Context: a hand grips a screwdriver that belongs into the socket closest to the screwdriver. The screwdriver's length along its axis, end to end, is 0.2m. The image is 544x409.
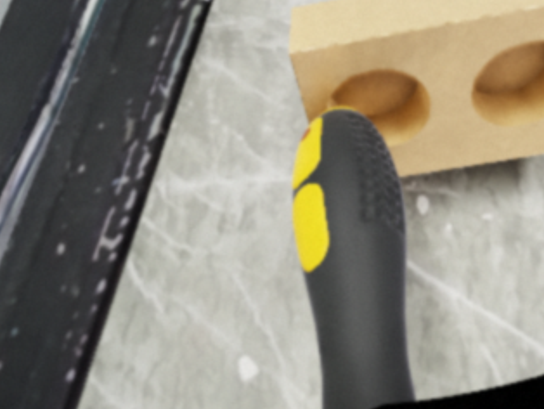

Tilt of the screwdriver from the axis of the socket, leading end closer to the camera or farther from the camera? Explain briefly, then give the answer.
Leading end at (339, 124)
50 mm back along its center line: (351, 242)
If it were straight, that would be at (349, 238)
The difference has a component of 3.7 px farther from the camera
At about 2.31 px/mm, that's 3.7 / 2.31 = 1.6 mm
Its tail end leans asin(1.6 / 50) = 2° that way, so its leading end points closer to the camera
Final answer: closer
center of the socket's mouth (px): (379, 111)
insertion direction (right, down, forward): [-0.05, -0.69, 0.72]
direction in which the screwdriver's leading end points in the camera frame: [-0.06, -0.71, 0.70]
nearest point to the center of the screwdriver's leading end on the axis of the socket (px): (380, 116)
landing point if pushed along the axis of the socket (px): (339, 119)
